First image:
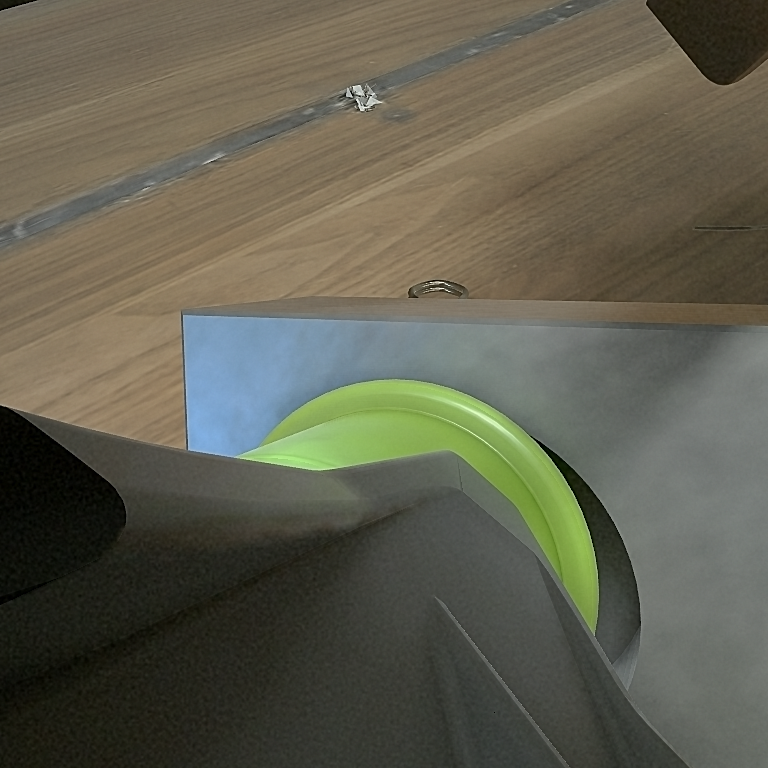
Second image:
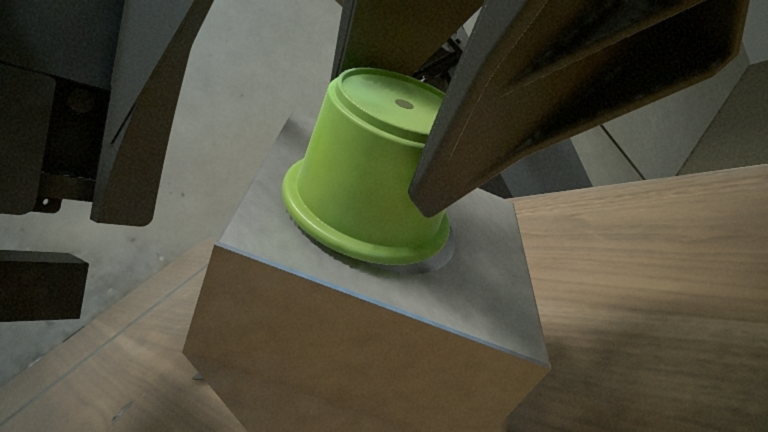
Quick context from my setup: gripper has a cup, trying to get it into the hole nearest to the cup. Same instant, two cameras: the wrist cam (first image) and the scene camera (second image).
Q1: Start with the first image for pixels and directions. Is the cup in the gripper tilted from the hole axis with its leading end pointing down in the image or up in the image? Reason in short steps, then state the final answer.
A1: Leading end at (400, 572)
10 mm back along its center line: (371, 595)
If it were straight, that would be at (370, 602)
The difference has a component of 7.1 px up in the image
At about 7.94 px/mm, that's 7.1 / 7.94 = 0.9 mm
Its back end leans asin(0.9 / 10) = 5° that way, so its leading end points down in the image
Final answer: down

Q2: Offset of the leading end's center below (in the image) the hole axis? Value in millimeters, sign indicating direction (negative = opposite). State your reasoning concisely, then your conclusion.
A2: Leading end at (400, 572), hole at (433, 599)
Gap along the axis ≈ 2.3 mm
Pushed straight in, it lands at (406, 566)
Its miss has a component of 28.8 px up in the image
Scale that way ≈ 7.16 px/mm
Offset = 28.8 / 7.16 = 4.0 mm
Final answer: -4.0

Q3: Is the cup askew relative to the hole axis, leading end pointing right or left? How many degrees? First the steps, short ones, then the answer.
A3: Leading end at (400, 572)
10 mm back along its center line: (371, 595)
If it were straight, that would be at (370, 602)
The difference has a component of 0.4 px right
At about 7.84 px/mm, that's 0.4 / 7.84 = 0.1 mm
Its back end leans asin(0.1 / 10) = 1° that way, so its leading end points left
Final answer: 1° left

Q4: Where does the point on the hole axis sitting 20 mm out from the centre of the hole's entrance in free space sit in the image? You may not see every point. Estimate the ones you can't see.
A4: (375, 670)

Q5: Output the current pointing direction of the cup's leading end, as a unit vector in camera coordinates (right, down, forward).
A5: [0.37, -0.06, 0.93]

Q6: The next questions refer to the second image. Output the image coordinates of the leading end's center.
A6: (366, 207)

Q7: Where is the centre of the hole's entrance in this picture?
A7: (377, 211)

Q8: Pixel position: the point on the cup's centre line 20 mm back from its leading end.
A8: (387, 149)

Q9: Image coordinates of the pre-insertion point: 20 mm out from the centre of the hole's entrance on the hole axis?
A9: (404, 157)

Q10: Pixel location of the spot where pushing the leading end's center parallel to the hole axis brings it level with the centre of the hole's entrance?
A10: (363, 213)
